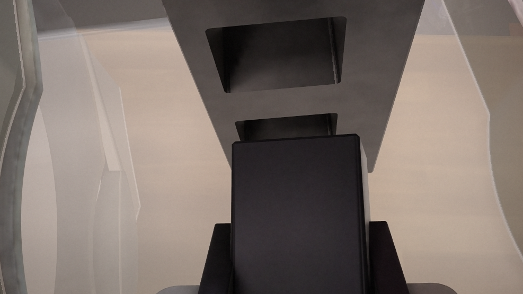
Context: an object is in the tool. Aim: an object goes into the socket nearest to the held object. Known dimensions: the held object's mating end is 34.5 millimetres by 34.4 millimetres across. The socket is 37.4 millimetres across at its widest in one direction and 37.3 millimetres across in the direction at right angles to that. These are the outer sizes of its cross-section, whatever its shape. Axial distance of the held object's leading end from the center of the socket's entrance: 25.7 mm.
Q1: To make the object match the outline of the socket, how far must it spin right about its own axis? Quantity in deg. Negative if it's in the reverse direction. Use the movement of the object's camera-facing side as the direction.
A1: 9
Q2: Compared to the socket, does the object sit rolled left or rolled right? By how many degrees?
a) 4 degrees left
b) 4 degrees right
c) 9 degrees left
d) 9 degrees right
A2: c
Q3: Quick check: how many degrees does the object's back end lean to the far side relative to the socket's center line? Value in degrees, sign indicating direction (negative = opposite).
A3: 10
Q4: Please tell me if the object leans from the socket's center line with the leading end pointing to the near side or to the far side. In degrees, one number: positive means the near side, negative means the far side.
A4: 10
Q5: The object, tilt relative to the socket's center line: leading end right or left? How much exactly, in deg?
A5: Right, 3 degrees
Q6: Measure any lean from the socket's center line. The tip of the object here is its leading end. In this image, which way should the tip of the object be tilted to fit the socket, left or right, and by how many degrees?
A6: Left, 3 degrees
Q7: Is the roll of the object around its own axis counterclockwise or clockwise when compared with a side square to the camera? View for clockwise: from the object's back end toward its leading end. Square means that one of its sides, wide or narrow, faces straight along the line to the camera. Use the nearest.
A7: Counterclockwise
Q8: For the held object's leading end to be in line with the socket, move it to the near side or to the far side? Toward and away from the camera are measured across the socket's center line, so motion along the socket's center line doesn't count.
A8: Near side
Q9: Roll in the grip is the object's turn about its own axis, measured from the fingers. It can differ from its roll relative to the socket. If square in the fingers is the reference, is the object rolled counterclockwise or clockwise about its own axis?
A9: Counterclockwise
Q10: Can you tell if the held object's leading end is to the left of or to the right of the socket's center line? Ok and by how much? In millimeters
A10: Right, 4.9 mm
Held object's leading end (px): (303, 149)
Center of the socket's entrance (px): (279, 59)
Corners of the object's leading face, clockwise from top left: (230, 140), (359, 132), (366, 156), (260, 162)
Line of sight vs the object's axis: 78 degrees
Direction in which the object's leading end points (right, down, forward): [-0.02, -0.98, 0.21]
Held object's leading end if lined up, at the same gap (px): (285, 140)
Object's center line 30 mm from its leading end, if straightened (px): (313, 254)
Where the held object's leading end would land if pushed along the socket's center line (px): (296, 70)
